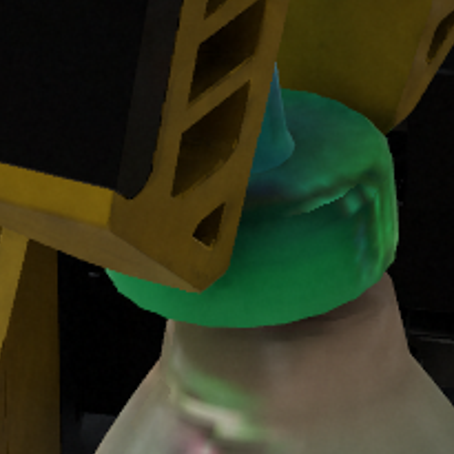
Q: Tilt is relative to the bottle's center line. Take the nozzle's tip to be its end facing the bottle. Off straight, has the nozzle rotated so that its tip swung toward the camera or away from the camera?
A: Away from the camera

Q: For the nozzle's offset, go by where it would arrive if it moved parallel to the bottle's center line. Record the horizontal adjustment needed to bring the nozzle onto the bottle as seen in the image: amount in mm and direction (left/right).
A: 3.4 mm right

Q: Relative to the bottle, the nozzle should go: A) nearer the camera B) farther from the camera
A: B

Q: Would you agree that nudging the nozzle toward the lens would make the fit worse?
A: Yes

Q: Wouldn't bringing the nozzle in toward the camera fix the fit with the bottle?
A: No

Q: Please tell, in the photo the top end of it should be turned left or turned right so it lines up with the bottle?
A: right
